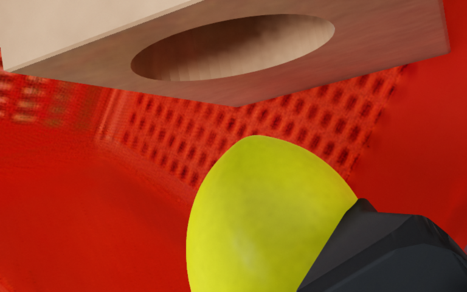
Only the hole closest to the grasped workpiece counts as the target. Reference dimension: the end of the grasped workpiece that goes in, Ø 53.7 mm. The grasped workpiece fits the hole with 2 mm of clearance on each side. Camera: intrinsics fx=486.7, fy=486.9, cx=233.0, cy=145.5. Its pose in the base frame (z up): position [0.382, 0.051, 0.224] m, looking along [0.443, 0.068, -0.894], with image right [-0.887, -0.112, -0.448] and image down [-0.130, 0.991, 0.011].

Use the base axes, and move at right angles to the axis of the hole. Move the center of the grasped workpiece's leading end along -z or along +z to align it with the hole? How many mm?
-z, 4 mm

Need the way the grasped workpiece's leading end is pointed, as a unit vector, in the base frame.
[0.26, -0.92, 0.30]

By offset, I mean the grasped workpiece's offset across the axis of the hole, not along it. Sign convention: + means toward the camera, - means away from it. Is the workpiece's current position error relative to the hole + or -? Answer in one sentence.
The error is +.

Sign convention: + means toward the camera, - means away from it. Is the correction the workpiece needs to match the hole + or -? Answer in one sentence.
The correction is -.

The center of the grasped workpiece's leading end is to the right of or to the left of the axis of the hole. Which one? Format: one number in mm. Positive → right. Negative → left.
0

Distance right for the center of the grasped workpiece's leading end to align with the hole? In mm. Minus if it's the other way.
0

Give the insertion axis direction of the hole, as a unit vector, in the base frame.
[0.32, -0.95, 0.00]

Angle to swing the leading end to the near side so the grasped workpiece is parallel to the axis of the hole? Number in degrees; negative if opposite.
-17

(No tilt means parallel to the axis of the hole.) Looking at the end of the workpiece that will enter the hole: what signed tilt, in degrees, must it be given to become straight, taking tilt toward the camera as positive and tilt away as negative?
-17°

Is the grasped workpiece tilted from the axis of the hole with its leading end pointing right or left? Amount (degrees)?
left, 4°

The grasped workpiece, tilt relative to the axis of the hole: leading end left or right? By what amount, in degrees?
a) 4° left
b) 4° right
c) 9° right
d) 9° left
a

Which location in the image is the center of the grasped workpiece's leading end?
(249, 136)

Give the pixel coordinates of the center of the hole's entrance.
(232, 53)

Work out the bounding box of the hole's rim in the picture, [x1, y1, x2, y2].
[130, 14, 334, 81]

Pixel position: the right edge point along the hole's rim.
(333, 34)

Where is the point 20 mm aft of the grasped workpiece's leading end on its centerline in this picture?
(267, 204)

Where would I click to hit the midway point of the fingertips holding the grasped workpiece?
(292, 268)

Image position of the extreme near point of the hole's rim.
(226, 20)

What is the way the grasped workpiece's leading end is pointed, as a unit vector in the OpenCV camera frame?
[-0.26, -0.94, -0.21]

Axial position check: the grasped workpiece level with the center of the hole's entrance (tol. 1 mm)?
no

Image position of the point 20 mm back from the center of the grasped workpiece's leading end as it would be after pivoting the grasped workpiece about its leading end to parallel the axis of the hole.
(262, 210)

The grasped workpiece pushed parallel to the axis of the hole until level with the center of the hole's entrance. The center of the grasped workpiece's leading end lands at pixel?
(233, 48)
